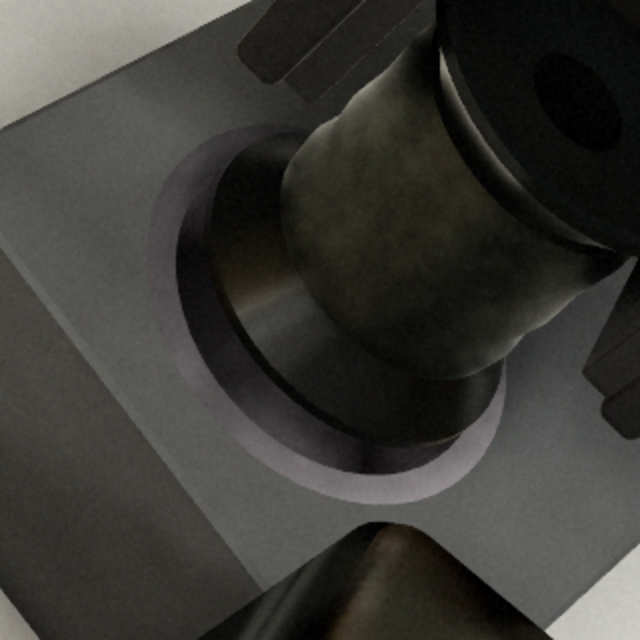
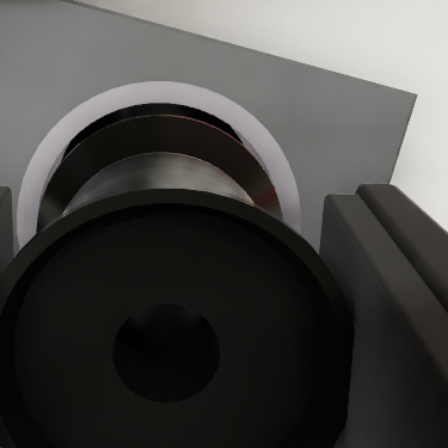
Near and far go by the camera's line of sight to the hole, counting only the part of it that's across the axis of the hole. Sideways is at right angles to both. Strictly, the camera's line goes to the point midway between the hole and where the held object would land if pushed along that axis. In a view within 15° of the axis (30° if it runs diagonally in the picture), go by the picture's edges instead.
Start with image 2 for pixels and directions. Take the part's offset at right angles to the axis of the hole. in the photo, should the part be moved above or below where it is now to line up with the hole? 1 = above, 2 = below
1
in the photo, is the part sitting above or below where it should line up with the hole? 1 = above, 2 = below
2
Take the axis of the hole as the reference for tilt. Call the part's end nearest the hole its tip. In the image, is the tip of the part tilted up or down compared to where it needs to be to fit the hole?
up
